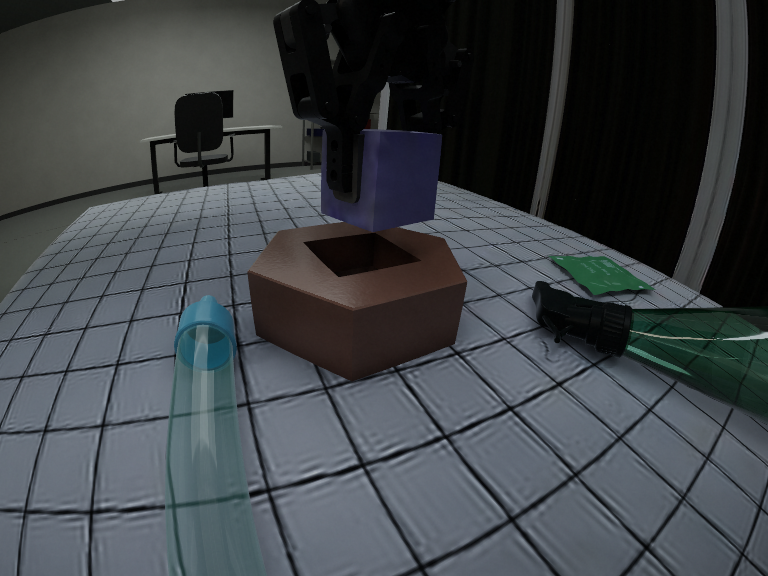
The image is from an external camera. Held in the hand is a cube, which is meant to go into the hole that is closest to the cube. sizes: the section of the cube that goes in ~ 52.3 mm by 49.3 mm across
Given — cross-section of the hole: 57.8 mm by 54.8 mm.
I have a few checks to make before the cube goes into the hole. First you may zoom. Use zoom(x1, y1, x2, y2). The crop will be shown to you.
zoom(240, 50, 520, 330)
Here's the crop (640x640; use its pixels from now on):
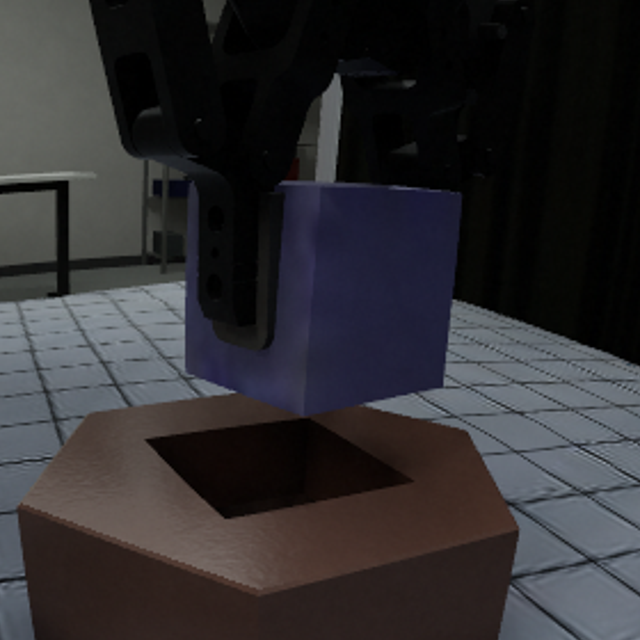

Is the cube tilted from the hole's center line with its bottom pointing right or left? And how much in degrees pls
right, 1°

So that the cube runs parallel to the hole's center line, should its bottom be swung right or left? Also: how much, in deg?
left, 1°

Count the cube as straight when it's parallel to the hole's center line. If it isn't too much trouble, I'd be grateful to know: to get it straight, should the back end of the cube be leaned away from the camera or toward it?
Toward

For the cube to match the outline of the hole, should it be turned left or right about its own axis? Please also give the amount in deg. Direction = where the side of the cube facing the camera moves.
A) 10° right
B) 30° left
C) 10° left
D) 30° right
C

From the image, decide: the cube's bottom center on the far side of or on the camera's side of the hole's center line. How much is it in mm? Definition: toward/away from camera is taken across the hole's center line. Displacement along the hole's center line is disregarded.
far side, 6.3 mm

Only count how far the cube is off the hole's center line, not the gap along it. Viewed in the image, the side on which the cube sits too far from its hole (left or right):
Right

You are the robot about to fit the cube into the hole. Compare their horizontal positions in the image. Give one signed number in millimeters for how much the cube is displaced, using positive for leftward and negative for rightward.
-9.6 mm

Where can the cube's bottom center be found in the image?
(311, 378)

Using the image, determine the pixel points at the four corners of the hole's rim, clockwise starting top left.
(141, 439), (306, 415), (416, 482), (224, 520)

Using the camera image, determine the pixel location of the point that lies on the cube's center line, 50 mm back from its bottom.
(318, 192)

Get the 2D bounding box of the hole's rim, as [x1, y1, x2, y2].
[141, 415, 416, 520]

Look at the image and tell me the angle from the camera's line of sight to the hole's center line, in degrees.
68°

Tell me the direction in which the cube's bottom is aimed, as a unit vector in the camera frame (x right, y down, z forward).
[-0.04, 0.90, 0.44]

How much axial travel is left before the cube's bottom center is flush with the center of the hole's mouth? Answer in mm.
21.4 mm

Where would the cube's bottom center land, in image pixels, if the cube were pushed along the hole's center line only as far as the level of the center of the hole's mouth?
(307, 452)

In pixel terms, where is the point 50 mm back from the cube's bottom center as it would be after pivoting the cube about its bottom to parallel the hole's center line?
(323, 192)
